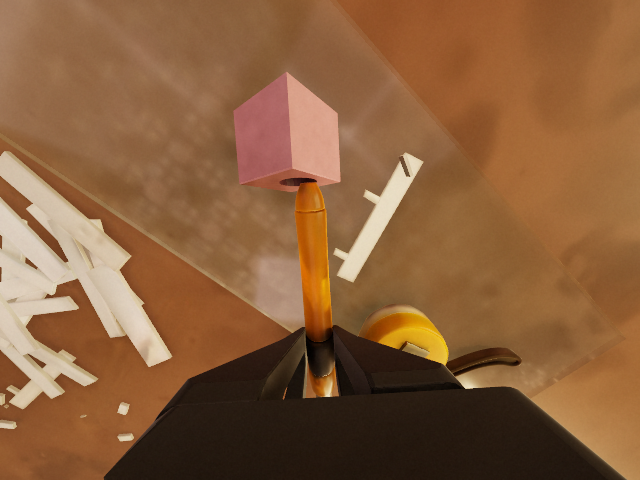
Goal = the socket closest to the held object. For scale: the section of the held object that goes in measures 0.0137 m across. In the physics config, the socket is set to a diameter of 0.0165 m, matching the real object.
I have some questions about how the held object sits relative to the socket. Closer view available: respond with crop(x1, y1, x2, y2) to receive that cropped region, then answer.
crop(200, 140, 370, 310)
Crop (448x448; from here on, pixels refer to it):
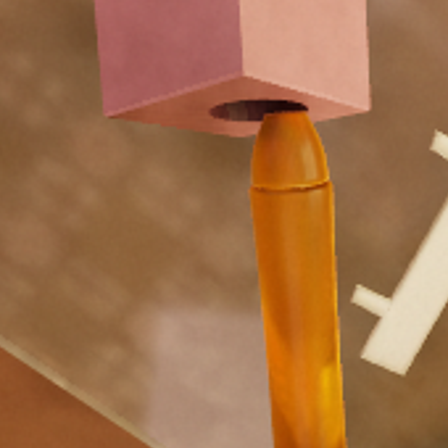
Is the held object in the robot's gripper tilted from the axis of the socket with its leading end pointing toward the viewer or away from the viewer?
toward
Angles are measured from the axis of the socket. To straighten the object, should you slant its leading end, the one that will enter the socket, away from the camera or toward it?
away
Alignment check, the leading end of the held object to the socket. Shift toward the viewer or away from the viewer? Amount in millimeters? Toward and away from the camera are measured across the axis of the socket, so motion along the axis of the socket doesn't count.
5.3 mm away
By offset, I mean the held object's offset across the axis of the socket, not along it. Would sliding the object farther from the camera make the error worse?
No
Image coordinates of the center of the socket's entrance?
(259, 111)
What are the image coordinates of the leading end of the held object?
(285, 112)
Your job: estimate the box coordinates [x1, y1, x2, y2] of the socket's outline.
[208, 99, 308, 122]
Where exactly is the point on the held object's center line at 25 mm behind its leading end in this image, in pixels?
(296, 263)
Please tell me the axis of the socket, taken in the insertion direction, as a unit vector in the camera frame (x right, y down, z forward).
[-0.05, -1.00, -0.07]
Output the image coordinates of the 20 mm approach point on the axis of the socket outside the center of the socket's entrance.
(266, 231)
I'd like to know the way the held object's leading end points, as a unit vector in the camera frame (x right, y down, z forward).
[-0.06, -0.95, -0.32]
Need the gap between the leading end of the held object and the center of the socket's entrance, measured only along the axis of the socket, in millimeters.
1.5
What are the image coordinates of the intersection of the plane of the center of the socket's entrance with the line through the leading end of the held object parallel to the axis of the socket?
(284, 102)
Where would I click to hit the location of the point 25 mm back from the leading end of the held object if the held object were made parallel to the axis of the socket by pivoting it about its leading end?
(294, 270)
